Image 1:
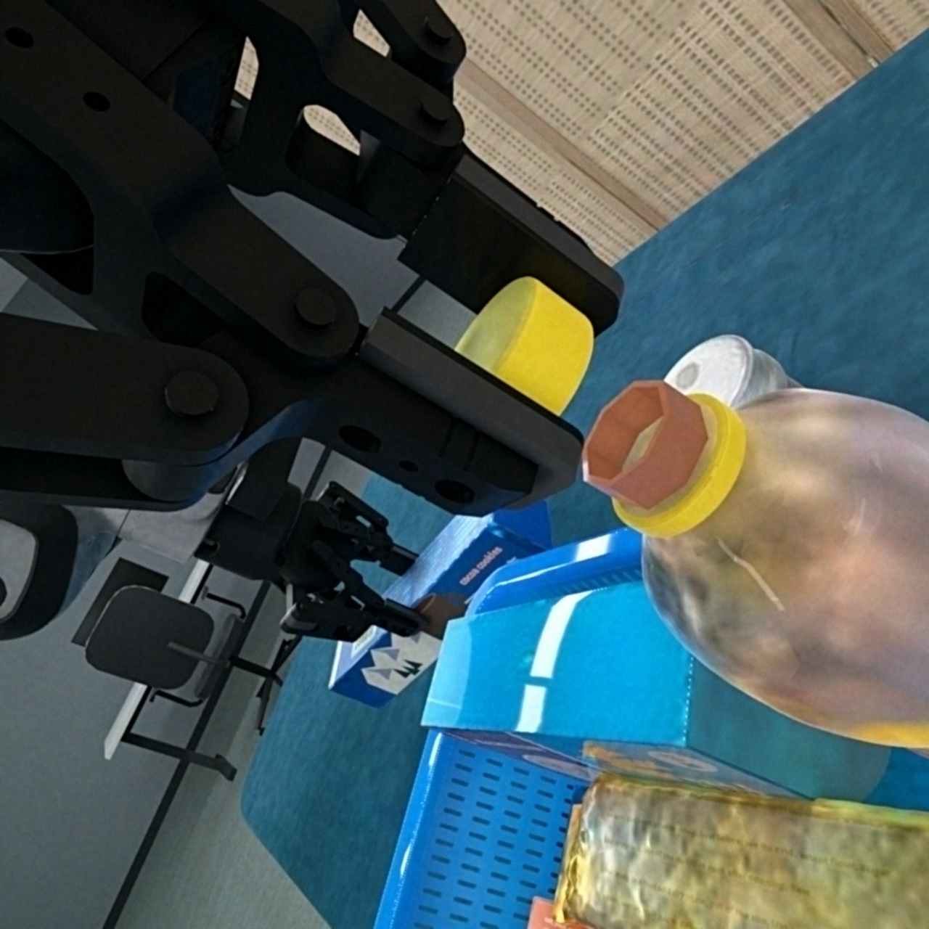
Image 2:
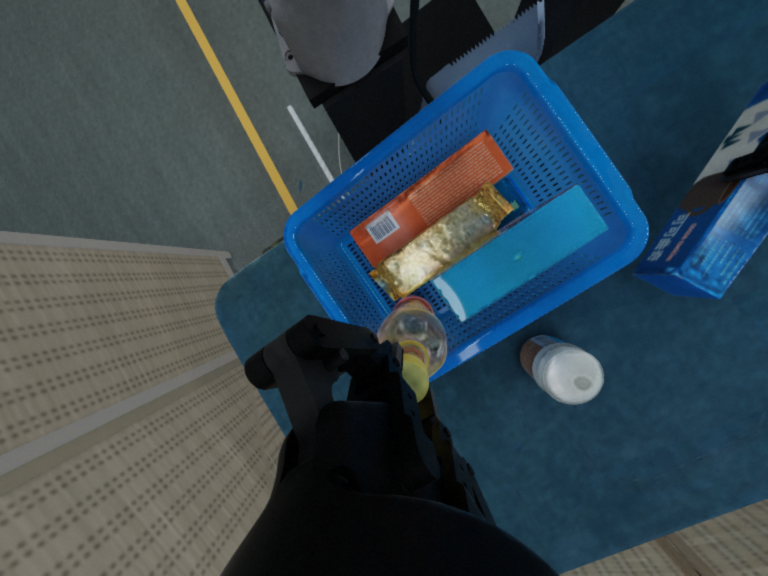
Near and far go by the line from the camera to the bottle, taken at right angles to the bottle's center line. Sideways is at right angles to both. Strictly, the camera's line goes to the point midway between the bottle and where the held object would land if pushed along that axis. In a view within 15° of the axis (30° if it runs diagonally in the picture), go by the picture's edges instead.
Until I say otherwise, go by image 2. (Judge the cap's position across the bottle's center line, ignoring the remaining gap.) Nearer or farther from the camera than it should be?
nearer

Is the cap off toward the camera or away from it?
toward

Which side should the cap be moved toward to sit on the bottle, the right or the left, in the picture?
right

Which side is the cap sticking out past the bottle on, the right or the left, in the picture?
left

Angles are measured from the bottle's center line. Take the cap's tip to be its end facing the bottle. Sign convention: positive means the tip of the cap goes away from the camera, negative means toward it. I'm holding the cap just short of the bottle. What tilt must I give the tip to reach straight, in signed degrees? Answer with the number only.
1.9

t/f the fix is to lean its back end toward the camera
true
